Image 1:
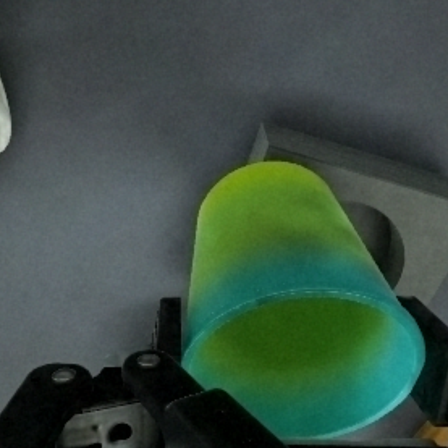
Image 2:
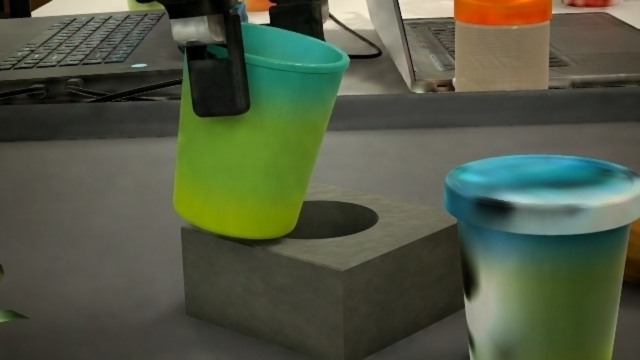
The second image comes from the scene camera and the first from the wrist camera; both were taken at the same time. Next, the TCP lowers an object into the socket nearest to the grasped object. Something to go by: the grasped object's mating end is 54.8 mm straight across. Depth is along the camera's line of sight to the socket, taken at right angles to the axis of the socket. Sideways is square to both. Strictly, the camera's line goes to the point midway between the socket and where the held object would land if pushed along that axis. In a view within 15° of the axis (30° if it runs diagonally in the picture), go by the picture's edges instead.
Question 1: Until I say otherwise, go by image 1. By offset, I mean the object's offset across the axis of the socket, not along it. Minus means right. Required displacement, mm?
-19.6 mm

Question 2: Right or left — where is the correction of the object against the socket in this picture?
Right

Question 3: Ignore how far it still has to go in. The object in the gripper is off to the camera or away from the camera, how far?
To the camera, 31.4 mm.

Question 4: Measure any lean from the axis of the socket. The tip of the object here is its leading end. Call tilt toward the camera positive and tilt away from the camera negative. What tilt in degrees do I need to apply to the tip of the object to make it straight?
-13°

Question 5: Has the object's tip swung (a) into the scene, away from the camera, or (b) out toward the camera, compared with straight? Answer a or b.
b

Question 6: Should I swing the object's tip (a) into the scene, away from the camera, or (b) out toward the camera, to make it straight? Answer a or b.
a
